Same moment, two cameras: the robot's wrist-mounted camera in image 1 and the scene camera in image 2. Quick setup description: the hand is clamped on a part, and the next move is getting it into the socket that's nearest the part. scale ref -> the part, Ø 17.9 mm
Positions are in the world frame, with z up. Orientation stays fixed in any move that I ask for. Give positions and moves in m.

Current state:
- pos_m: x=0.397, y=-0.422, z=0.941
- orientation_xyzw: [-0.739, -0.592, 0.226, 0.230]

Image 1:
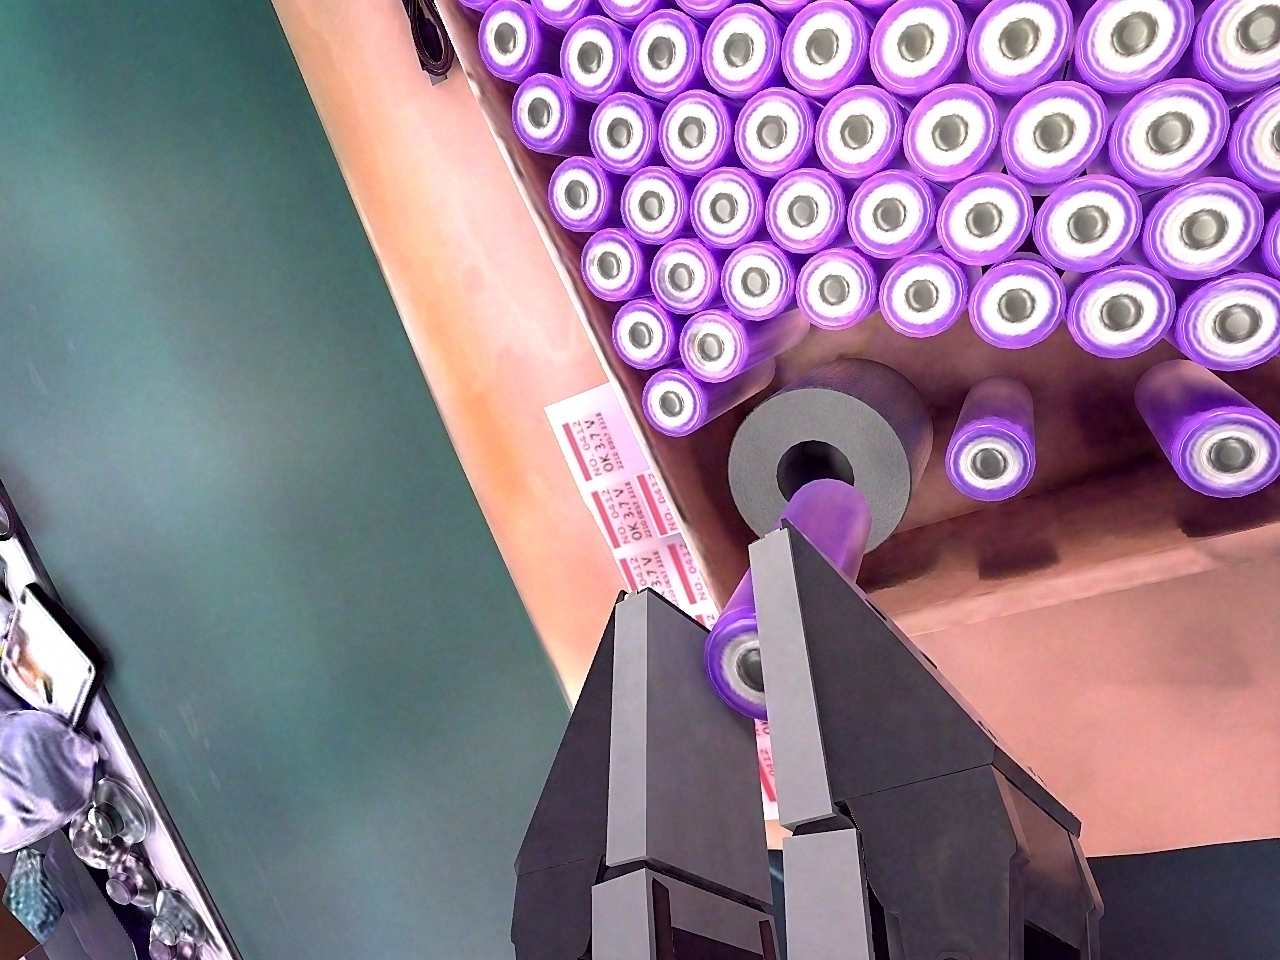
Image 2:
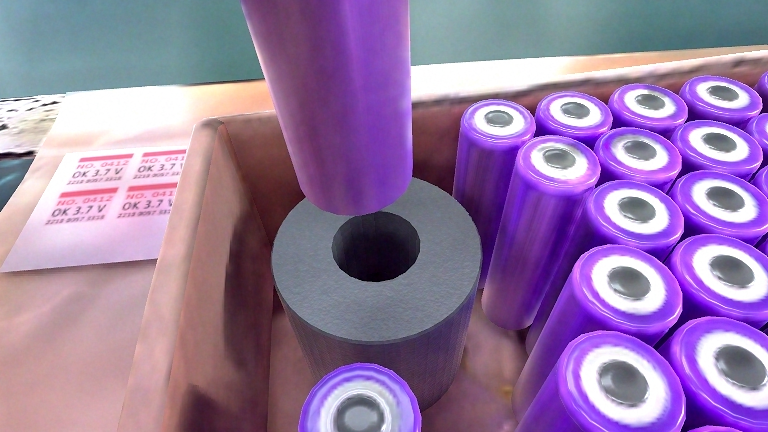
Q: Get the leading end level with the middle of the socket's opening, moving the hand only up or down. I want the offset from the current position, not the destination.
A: x=0.000, y=0.000, z=-0.033
